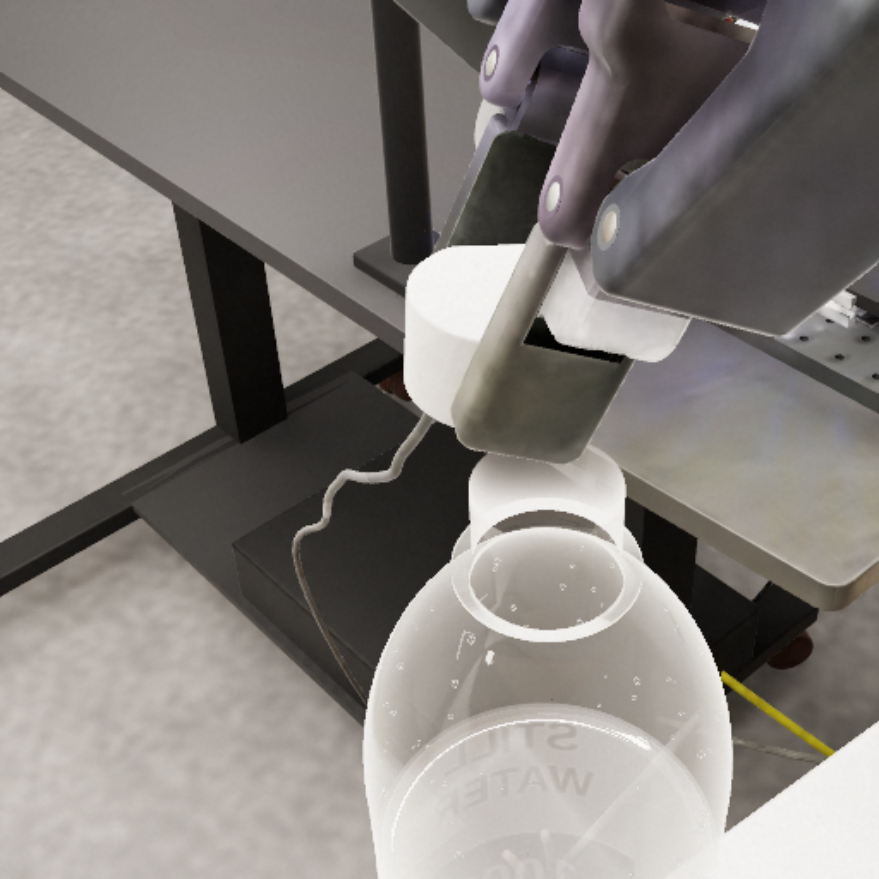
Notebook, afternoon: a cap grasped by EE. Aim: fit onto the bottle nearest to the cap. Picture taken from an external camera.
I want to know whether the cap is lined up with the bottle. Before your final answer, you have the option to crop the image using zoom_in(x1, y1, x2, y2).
zoom_in(230, 210, 750, 730)
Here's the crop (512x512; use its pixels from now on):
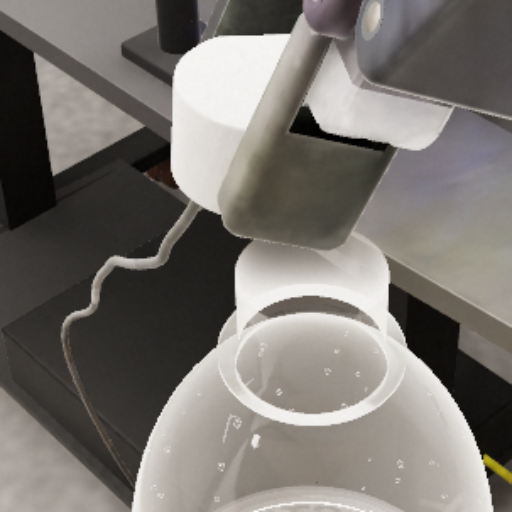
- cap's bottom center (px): (259, 166)
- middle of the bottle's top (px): (311, 346)
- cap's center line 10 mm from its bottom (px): (263, 117)
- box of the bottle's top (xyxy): [217, 281, 406, 417]
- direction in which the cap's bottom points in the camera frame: [-0.04, 0.77, 0.64]
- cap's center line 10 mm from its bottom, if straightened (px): (257, 117)
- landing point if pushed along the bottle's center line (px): (263, 295)
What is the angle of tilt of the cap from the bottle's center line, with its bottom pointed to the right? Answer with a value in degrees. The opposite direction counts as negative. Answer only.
-5
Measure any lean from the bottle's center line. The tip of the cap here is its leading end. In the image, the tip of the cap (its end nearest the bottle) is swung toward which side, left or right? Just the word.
left
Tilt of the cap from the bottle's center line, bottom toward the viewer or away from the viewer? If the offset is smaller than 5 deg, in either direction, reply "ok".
ok
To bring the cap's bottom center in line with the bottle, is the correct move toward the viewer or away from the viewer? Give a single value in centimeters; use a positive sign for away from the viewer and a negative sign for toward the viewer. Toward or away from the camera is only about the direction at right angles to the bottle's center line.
-1.29
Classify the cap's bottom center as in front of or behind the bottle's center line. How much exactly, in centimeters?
1.29 cm behind
